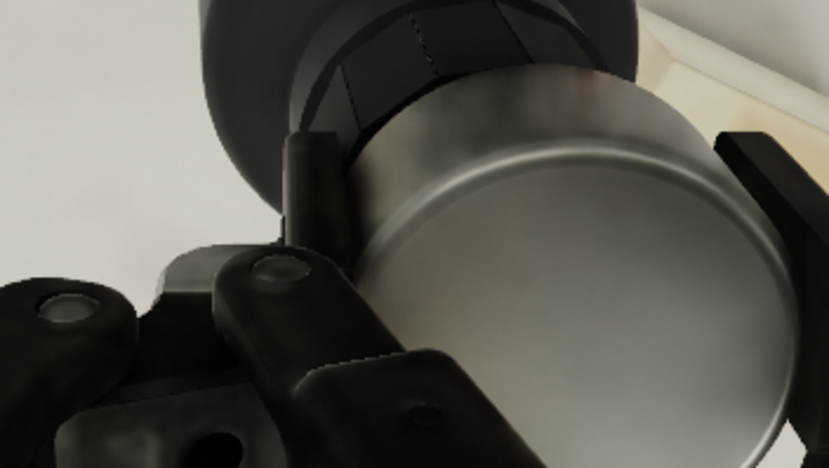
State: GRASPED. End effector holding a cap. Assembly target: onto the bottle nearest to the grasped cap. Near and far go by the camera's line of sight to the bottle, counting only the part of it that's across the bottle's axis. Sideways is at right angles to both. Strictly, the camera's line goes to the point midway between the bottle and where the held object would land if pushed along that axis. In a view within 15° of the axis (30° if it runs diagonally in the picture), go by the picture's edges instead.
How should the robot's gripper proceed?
Swing the cap's rear end 3.5° right and 6.5° away from the camera, pivoting on its leading end. Move the cap 1.9 mm left and 2.6 mm toward the camera. Then slide it straight on.
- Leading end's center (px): (531, 258)
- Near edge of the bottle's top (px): (428, 82)
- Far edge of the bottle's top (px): (561, 355)
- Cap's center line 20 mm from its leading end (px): (561, 343)
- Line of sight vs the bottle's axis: 32.6°
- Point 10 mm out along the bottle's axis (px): (518, 268)
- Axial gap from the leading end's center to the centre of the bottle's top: 5.5 mm
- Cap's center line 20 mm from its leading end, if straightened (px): (579, 355)
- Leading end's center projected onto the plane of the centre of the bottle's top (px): (519, 235)
